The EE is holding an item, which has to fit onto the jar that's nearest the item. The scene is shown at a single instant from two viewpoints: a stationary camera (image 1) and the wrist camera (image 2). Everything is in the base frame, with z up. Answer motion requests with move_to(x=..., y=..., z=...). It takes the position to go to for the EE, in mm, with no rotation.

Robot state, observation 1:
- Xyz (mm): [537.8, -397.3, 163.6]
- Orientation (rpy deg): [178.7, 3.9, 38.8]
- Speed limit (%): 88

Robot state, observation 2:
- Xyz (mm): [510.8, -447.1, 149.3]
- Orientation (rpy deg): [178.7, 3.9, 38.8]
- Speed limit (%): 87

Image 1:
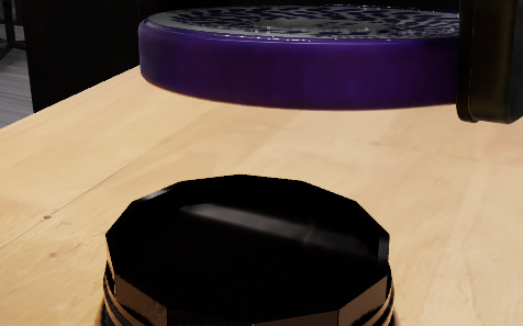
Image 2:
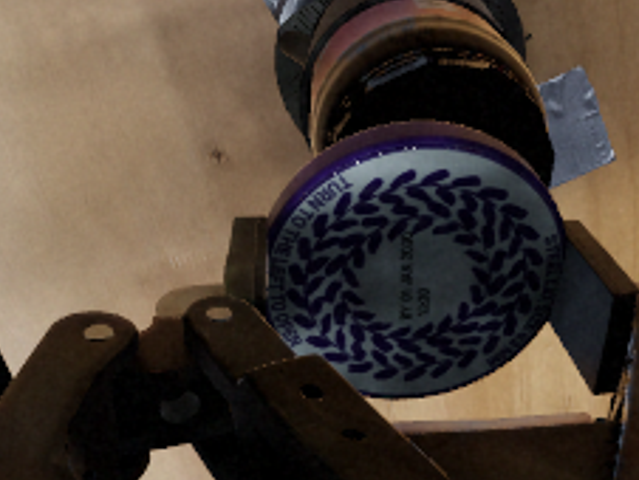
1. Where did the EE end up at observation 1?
[537.8, -397.3, 163.6]

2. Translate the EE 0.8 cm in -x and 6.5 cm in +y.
move_to(x=502.8, y=-382.1, z=149.3)
